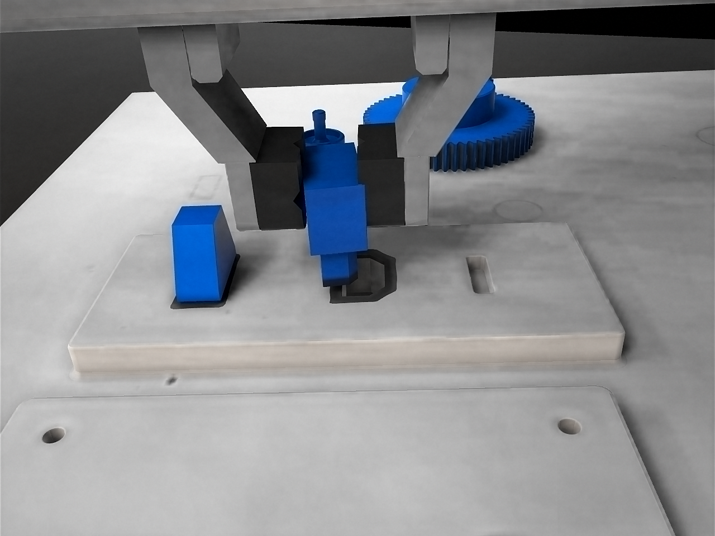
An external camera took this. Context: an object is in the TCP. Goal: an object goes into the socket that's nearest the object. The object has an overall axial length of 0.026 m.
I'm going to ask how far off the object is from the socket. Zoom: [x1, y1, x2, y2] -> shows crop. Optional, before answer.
[220, 140, 420, 340]
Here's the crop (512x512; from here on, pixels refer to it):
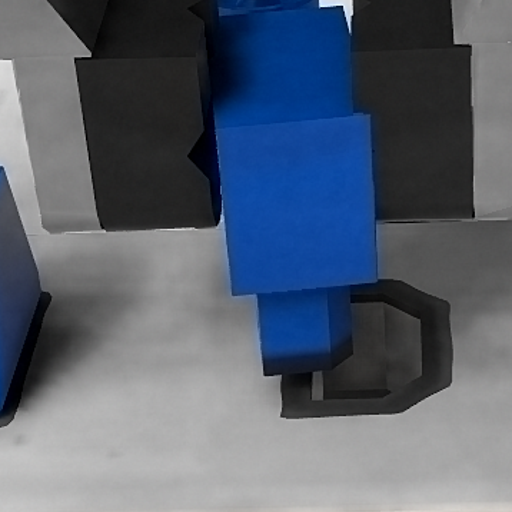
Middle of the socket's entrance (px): (367, 344)
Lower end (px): (301, 319)
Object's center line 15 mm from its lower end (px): (291, 177)
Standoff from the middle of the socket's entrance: 3 mm
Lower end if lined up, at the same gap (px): (366, 315)
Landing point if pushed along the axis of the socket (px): (303, 348)

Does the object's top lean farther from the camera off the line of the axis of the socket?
No

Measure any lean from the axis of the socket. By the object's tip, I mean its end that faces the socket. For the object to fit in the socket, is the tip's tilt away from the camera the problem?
Yes
